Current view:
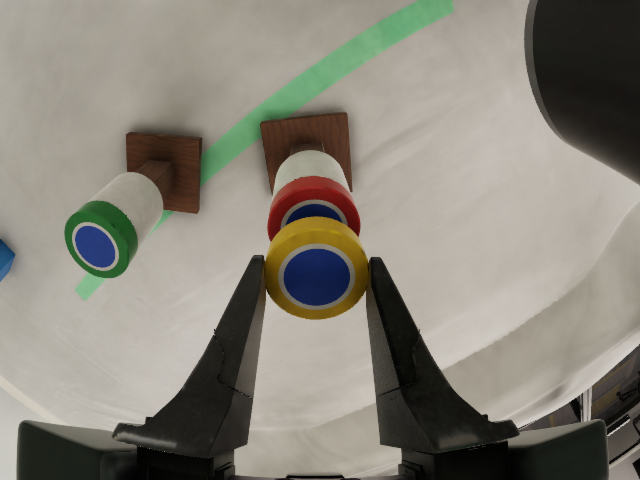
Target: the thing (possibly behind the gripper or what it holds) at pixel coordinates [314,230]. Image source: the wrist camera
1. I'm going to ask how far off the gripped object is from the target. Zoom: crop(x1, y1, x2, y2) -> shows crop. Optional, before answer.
crop(220, 170, 390, 340)
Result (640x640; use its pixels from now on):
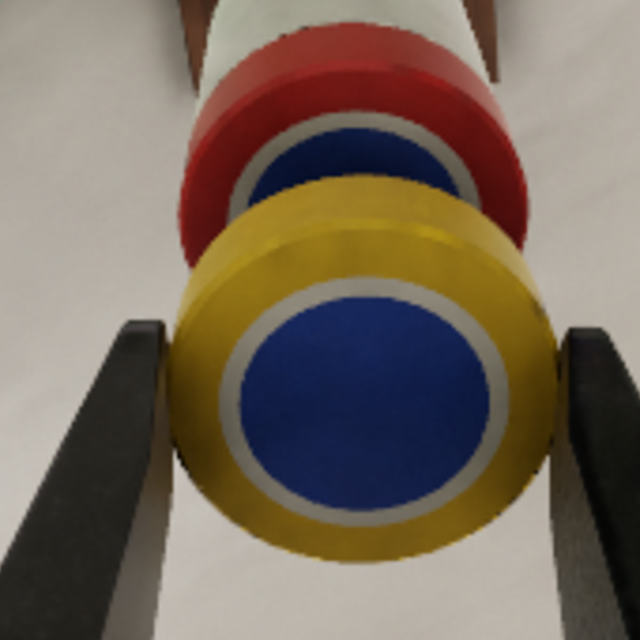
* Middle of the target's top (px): (355, 227)
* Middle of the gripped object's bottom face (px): (361, 347)
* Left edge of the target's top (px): (178, 241)
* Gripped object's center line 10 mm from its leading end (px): (363, 393)
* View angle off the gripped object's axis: 28 degrees
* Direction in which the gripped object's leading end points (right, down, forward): [-0.04, -0.41, 0.91]
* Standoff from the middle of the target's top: 12.8 mm
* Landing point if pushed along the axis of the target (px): (356, 284)
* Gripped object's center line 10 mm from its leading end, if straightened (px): (365, 404)
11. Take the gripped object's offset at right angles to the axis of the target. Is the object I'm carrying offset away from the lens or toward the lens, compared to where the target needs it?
It's offset away from the lens.
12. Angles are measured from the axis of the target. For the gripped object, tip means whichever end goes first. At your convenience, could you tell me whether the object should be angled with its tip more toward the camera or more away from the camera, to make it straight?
Toward
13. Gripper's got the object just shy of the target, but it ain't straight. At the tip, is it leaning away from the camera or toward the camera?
Away
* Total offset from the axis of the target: 7.7 mm
